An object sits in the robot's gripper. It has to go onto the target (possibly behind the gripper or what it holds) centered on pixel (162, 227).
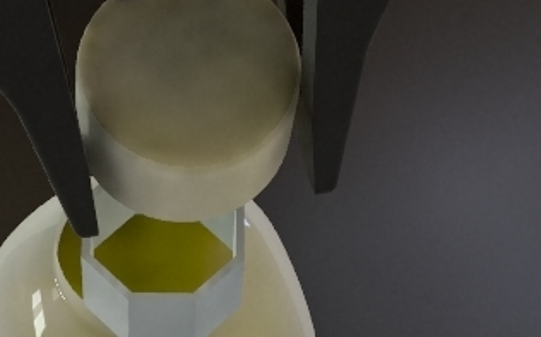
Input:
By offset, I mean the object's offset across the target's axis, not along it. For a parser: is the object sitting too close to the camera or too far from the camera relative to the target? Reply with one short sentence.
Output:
It is too far from the camera.
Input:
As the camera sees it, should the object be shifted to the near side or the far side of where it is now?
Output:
the near side
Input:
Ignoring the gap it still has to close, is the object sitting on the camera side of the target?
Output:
No
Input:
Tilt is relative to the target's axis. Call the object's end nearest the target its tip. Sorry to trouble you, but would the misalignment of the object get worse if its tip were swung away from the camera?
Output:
Yes
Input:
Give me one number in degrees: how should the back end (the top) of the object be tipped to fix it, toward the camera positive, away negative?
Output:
-7°
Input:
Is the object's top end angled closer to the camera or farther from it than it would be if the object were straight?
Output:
It's angled closer to the camera.
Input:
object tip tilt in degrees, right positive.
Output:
-2
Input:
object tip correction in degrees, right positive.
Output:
2
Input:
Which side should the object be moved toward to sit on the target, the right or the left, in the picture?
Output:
left
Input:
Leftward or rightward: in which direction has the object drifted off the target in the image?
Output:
Rightward
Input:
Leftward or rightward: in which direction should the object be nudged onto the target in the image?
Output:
Leftward
